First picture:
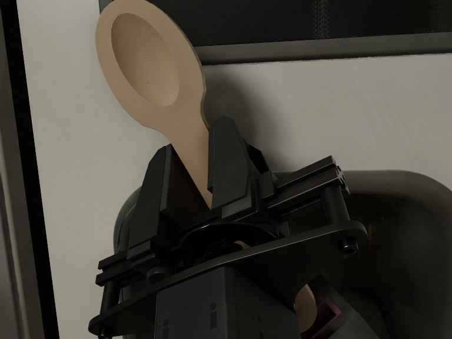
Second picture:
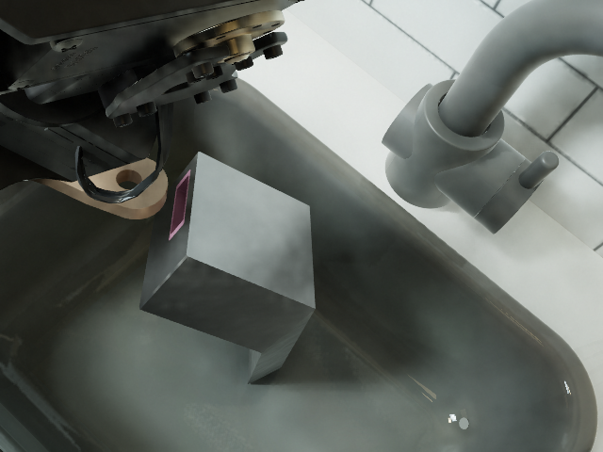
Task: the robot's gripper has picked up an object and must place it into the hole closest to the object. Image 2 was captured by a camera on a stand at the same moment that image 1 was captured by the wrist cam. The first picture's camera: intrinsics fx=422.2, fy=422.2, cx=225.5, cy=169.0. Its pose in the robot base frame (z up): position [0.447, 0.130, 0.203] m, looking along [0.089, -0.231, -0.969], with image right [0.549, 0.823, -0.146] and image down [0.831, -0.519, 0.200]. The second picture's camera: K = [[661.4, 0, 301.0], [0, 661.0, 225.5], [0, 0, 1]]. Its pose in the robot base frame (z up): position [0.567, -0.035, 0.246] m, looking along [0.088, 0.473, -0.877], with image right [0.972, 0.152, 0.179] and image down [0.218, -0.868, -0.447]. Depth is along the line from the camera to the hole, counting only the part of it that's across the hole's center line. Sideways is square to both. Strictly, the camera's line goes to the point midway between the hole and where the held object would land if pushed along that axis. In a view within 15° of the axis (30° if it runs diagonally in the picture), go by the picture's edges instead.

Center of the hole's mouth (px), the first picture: (310, 326)
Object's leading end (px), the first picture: (301, 327)
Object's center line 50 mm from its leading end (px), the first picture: (245, 231)
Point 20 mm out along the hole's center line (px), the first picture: (289, 302)
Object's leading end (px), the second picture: (165, 196)
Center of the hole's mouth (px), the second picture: (179, 203)
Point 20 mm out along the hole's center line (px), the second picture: (129, 181)
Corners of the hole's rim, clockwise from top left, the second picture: (188, 174), (183, 219), (170, 234), (177, 189)
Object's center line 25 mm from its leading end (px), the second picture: (97, 175)
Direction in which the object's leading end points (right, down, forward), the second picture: [0.95, 0.30, 0.09]
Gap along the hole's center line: 7.1 mm
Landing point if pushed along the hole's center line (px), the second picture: (183, 204)
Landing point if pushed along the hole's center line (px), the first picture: (309, 335)

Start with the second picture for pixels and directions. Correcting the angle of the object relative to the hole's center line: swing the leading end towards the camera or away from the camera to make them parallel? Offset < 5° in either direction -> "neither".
Away

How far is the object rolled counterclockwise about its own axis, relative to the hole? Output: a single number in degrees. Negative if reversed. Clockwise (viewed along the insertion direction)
-16

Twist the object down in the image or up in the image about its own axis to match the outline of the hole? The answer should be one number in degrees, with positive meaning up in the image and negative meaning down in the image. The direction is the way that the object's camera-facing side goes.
16

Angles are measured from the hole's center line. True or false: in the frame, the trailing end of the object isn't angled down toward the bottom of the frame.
False

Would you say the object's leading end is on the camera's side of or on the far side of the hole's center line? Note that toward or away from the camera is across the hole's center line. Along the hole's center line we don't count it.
Camera's side

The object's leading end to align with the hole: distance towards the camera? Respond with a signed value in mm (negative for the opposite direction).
-4.4

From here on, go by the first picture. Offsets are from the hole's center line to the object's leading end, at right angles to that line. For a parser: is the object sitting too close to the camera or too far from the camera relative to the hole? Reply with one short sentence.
It is too close to the camera.

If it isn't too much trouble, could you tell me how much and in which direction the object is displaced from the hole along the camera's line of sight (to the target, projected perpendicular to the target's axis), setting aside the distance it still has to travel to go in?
2.9 mm toward the camera

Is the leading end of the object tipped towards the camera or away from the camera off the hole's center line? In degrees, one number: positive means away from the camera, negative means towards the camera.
-19

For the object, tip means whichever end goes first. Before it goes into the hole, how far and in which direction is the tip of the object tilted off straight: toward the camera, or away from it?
19° toward the camera
